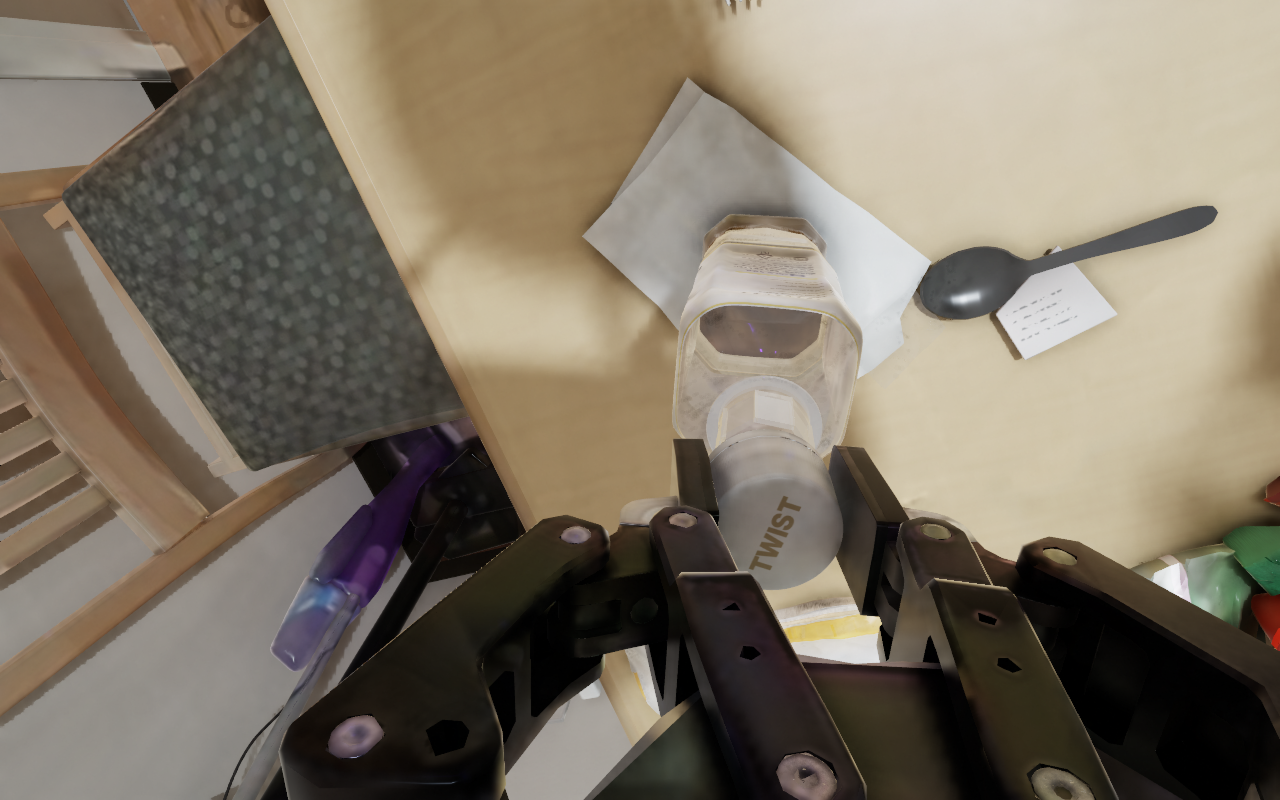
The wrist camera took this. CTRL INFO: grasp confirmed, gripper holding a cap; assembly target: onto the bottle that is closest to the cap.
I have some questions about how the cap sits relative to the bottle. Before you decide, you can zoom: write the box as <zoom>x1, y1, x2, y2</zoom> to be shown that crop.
<zoom>650, 370, 870, 590</zoom>
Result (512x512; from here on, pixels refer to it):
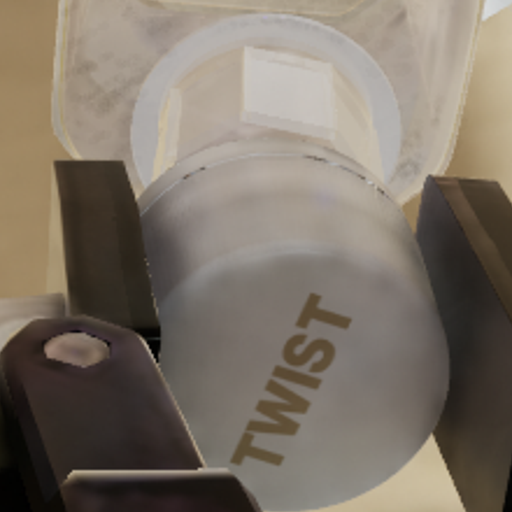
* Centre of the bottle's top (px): (263, 218)
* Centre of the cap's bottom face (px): (261, 276)
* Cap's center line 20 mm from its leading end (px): (291, 379)
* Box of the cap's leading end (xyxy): [108, 137, 414, 405]
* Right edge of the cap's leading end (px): (415, 267)
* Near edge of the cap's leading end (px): (258, 136)
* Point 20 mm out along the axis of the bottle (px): (264, 314)
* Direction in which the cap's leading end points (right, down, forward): [0.02, -0.36, 0.93]
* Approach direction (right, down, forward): [0.15, -0.40, 0.90]
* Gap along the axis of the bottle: 12 mm
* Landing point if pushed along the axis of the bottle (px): (260, 219)

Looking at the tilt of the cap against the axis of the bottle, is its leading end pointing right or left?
Left

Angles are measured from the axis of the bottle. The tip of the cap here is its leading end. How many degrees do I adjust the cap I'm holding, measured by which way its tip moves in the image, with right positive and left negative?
8°

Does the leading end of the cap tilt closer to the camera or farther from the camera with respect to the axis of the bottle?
Farther

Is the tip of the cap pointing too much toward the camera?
No
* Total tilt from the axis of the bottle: 8 deg
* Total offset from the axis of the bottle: 0 mm
